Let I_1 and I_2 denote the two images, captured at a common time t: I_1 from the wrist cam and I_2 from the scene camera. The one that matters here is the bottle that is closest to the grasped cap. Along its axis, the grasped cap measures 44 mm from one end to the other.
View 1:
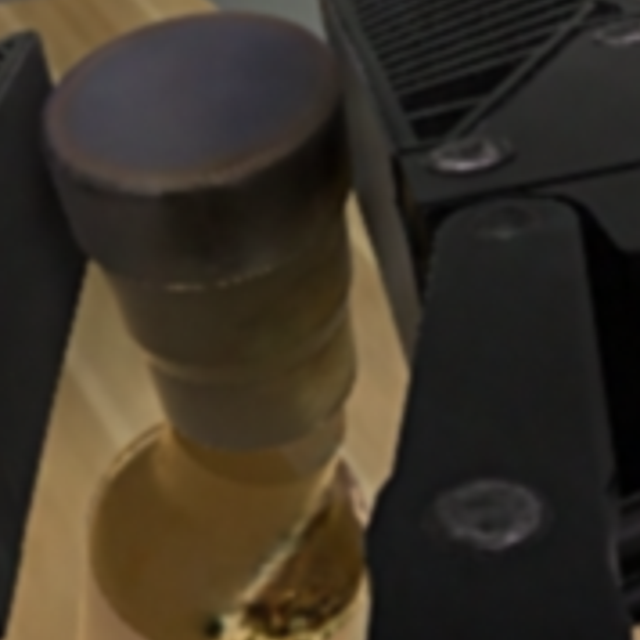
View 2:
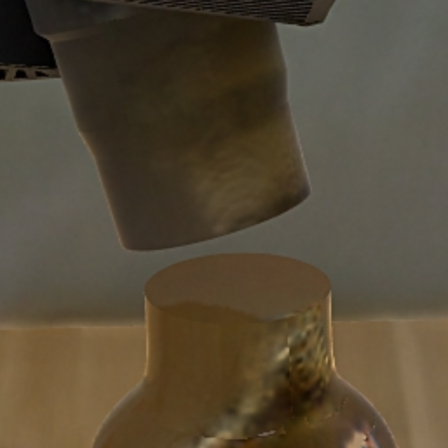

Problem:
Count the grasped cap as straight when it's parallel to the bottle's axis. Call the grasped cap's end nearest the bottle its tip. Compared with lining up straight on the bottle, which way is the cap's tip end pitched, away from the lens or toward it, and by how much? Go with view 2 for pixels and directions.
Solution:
Toward the lens, 11°
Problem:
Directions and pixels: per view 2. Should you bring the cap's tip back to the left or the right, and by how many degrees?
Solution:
The left, 15°
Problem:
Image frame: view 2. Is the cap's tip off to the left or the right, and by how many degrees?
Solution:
The right, 15°
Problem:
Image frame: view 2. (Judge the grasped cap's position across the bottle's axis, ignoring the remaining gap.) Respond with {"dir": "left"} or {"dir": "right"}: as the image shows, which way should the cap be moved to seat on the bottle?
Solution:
{"dir": "right"}
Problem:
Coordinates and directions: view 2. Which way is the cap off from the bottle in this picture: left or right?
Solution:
left
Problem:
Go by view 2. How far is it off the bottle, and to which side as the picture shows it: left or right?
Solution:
2.4 mm to the left
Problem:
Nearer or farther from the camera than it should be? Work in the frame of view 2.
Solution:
nearer
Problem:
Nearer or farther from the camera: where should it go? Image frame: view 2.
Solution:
farther
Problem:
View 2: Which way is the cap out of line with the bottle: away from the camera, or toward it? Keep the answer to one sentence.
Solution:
It is out of line toward the camera.
